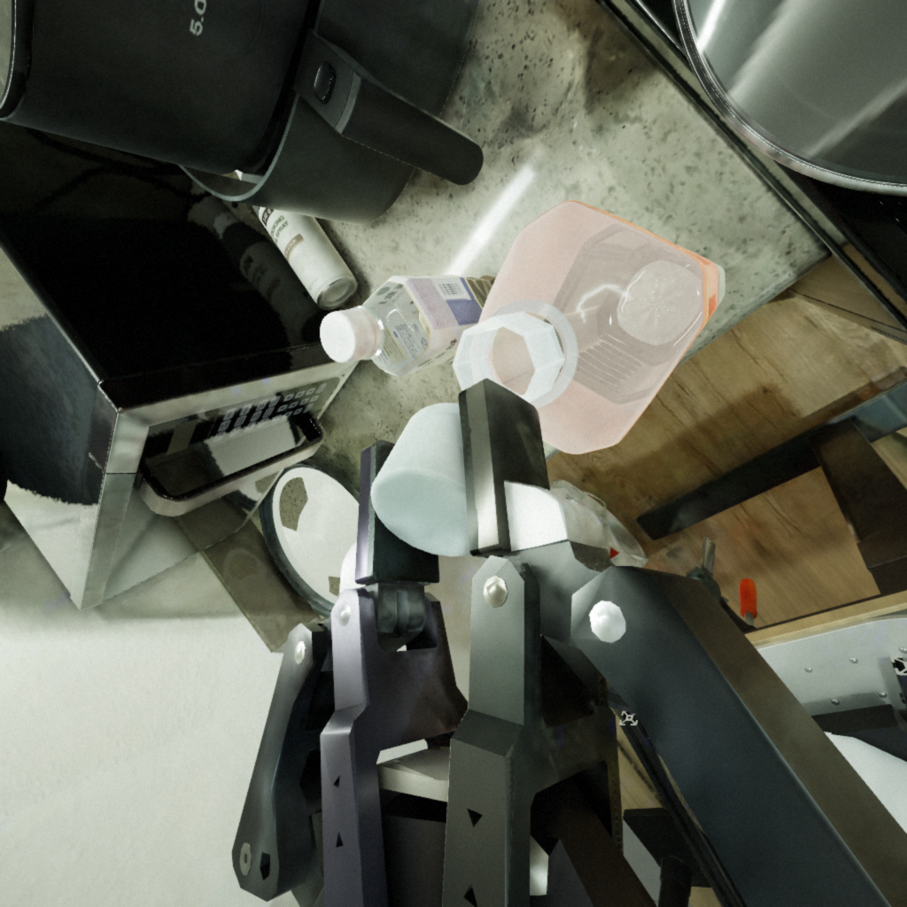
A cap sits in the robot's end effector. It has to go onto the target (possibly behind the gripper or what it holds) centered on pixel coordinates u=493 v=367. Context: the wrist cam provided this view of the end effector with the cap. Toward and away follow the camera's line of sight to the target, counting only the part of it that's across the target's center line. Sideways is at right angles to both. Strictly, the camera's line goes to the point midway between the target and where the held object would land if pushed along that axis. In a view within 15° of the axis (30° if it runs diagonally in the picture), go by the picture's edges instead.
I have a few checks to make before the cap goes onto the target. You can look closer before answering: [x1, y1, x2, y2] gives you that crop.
[210, 270, 590, 650]
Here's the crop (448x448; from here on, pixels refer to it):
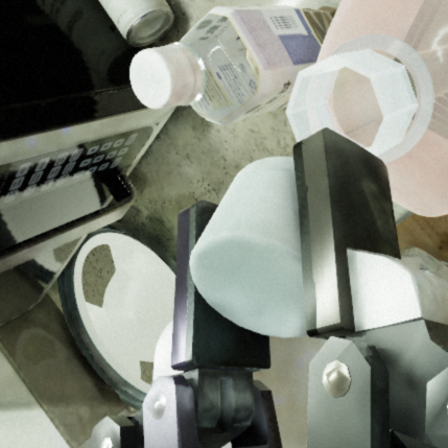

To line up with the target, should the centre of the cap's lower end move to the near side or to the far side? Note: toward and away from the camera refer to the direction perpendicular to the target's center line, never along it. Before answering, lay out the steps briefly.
Leading end at [294, 214], target at [334, 114]
Gap along the axis ≈ 14.7 mm
Pushed straight on, it lands at [325, 194]
Its miss has a component of 45.4 px to the far side
Scale that way ≈ 3.63 px/mm
Offset = 45.4 / 3.63 = 12.5 mm
So: near side

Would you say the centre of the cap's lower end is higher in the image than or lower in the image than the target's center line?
lower

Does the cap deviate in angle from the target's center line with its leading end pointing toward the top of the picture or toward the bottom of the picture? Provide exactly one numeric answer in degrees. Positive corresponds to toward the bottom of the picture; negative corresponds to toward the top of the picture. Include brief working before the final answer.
Leading end at [294, 214]
20 mm back along its center line: [265, 280]
If it were straight, that would be at [242, 248]
The difference has a component of 39.8 px toward the bottom of the picture
At about 5.09 px/mm, that's 39.8 / 5.09 = 7.8 mm
Its rear end leans asin(7.8 / 20) = 23° that way, so its leading end points toward the top of the picture
So: -23

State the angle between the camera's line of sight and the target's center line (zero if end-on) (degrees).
28 degrees

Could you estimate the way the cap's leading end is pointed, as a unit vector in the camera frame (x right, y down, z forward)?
[0.30, -0.65, 0.70]

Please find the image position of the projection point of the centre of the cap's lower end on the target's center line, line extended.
[303, 126]
